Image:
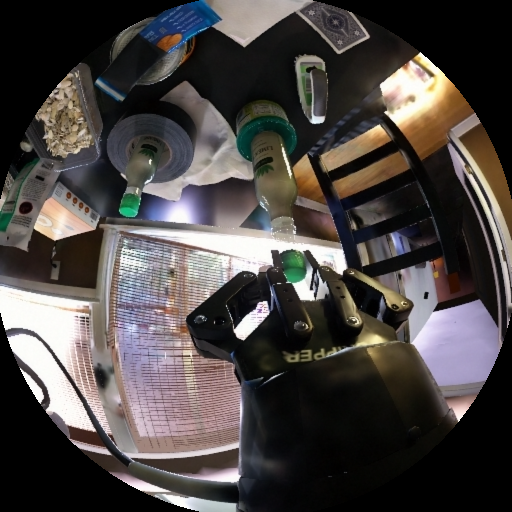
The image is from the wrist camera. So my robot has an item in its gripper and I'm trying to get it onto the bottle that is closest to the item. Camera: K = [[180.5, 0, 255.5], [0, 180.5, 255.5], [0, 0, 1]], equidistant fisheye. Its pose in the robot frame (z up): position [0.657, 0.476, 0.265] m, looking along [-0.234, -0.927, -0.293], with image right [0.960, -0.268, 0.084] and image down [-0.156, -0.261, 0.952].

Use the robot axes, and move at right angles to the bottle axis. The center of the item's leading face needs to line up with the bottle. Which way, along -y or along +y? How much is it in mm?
Can't tell exactly from this view: probably between 9 mm -y and 4 mm +y. A closer look or another angle would help.
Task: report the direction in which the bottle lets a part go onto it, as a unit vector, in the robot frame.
[0.00, 0.00, -1.00]
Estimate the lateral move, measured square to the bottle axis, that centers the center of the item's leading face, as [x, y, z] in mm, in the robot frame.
[-2.9, -1.6, 0.0]
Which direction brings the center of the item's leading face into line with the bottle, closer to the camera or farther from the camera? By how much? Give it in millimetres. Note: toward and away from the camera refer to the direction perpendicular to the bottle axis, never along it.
Unclear from this view: probably between 1 mm closer and 12 mm farther. A closer look or another angle would help.
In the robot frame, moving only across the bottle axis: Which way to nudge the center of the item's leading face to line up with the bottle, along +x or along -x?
-x
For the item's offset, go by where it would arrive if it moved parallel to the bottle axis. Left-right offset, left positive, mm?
-3 mm
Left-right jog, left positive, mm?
3 mm
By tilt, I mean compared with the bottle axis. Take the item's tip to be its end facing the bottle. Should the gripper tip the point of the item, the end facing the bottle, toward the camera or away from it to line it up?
Toward the camera
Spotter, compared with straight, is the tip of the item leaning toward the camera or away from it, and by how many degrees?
Away from the camera, 24°
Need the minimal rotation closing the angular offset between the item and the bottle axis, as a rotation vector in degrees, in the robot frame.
[24, -2, 0]
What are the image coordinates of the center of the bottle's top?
[286, 249]
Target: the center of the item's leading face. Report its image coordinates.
[290, 258]
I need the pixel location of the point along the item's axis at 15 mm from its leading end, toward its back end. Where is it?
[292, 271]
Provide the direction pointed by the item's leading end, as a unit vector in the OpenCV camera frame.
[0.00, -0.76, 0.65]
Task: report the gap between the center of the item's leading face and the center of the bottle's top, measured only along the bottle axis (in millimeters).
10
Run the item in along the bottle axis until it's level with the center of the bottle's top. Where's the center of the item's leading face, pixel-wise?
[289, 248]
